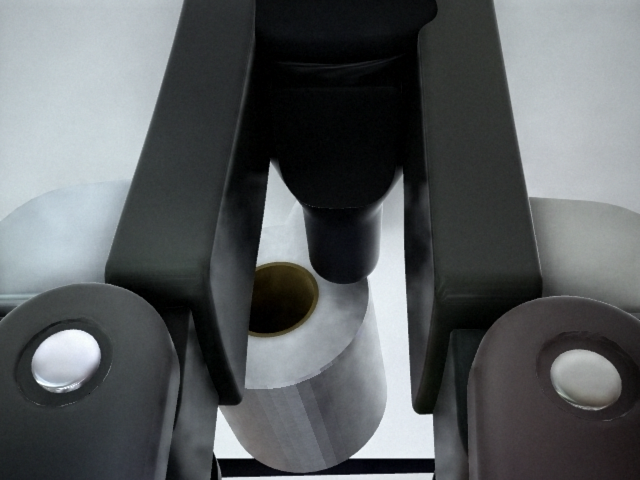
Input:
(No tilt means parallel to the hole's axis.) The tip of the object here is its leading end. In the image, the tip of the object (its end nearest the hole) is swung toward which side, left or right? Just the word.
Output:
left
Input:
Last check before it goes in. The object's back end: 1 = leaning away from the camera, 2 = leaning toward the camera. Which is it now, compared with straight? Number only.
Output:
2
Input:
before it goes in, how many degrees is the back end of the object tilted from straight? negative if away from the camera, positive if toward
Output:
+11°
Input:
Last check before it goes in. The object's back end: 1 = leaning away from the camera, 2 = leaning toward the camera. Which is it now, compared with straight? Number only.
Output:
2
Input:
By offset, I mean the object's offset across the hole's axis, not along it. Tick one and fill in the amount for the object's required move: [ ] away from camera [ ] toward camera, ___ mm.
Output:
Toward camera, 2 mm
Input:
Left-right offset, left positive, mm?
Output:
-12 mm
